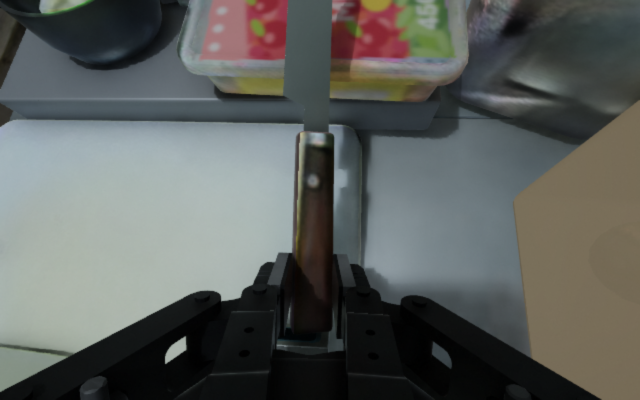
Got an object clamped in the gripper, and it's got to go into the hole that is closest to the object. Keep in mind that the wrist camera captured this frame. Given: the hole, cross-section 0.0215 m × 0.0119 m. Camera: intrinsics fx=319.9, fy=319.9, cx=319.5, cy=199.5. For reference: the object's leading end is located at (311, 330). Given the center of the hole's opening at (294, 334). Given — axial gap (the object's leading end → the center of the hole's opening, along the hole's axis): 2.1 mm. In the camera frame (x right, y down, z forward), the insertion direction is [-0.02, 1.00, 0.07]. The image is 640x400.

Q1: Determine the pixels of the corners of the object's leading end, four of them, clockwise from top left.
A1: (289, 326), (327, 323), (332, 333), (292, 337)
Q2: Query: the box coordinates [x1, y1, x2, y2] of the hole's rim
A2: [271, 327, 317, 341]
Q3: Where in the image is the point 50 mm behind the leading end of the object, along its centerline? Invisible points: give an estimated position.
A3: (313, 231)
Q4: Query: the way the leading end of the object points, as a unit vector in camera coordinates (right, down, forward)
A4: [-0.02, 1.00, 0.09]
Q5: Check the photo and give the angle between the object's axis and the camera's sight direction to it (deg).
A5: 63.0°
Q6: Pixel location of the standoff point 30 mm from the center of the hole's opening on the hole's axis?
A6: (295, 275)
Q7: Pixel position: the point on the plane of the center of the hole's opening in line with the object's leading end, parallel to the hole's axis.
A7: (310, 334)
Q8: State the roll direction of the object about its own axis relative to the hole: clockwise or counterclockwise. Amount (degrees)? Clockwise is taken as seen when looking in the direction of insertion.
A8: Counterclockwise, 17.5°
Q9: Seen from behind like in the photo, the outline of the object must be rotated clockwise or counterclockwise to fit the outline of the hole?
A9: clockwise
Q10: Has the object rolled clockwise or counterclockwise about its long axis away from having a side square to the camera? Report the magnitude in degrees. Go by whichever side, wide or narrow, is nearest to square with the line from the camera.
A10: Counterclockwise, 12.6°
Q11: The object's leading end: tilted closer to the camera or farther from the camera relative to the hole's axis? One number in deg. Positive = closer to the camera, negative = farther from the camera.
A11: -0.9
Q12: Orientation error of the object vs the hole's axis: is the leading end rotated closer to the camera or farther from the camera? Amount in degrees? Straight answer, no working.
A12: Farther, 0.9°
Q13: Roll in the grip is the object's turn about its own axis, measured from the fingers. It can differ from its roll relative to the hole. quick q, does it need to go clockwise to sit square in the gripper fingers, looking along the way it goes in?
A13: yes
